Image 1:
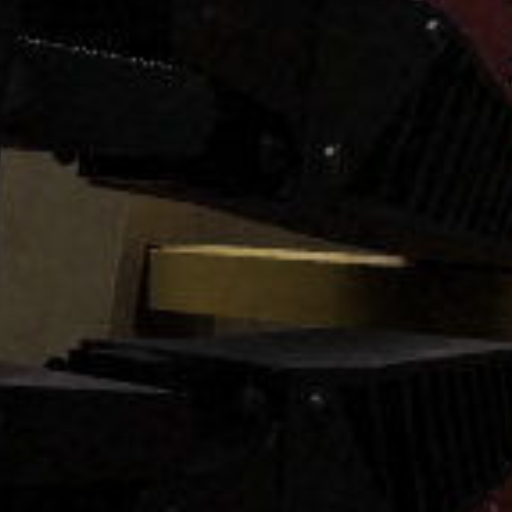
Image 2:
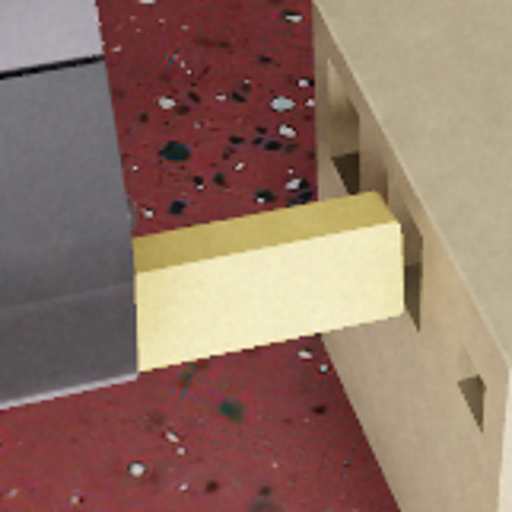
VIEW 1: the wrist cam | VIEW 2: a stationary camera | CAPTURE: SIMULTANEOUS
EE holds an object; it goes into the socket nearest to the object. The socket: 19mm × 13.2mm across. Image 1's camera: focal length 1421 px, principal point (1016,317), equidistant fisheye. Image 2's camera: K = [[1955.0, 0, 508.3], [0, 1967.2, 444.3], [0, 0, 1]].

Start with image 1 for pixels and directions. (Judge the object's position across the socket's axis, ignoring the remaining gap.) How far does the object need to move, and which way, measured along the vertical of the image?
3 mm toward the bottom
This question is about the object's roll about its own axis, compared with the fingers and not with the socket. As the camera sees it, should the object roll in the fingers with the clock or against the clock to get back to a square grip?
with the clock
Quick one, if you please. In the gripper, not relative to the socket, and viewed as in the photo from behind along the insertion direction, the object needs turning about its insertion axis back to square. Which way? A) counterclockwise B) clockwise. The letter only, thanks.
B
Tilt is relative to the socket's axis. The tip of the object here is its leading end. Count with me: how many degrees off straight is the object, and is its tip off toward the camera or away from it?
2 degrees, away from the camera.
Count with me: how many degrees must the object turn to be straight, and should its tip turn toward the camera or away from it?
2 degrees, toward the camera.
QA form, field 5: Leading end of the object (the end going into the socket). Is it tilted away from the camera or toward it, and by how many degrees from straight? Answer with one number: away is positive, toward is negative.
2°
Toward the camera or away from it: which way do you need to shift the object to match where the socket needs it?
Away
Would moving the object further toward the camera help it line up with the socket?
No
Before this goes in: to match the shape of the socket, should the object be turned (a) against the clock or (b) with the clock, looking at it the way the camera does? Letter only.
b
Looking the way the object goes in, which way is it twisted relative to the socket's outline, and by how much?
Counterclockwise, 14°
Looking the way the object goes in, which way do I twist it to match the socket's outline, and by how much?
Clockwise, 14°
